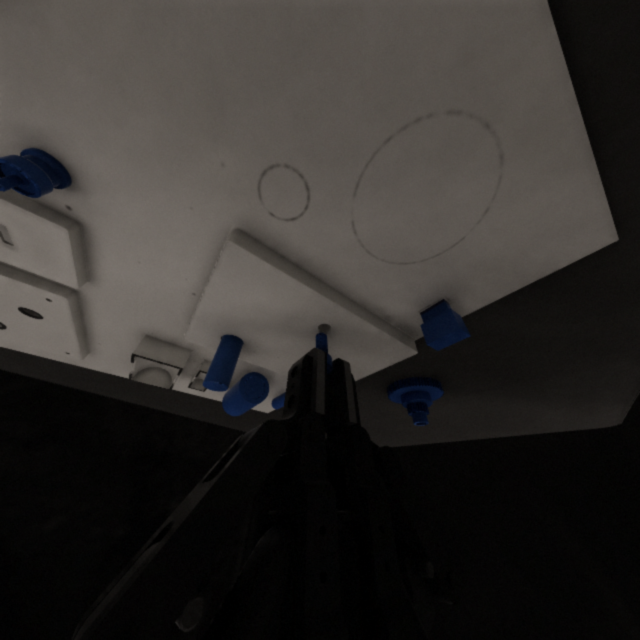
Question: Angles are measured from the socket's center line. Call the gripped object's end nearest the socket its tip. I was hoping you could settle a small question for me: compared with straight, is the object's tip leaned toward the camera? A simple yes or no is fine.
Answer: No

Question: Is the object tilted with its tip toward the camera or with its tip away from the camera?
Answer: It's tilted 10° with its tip away from the camera.

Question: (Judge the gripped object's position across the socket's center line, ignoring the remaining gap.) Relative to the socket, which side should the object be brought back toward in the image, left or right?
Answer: Right

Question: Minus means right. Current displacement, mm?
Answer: 2.1 mm

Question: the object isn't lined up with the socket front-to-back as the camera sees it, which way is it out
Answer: back, away from the camera

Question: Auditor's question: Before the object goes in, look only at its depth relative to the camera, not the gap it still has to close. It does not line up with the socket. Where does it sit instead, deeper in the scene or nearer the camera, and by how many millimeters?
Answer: Deeper in the scene, 7.5 mm

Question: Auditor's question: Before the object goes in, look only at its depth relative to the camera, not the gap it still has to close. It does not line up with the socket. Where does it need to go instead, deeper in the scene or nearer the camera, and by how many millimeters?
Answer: Nearer the camera, 7.5 mm
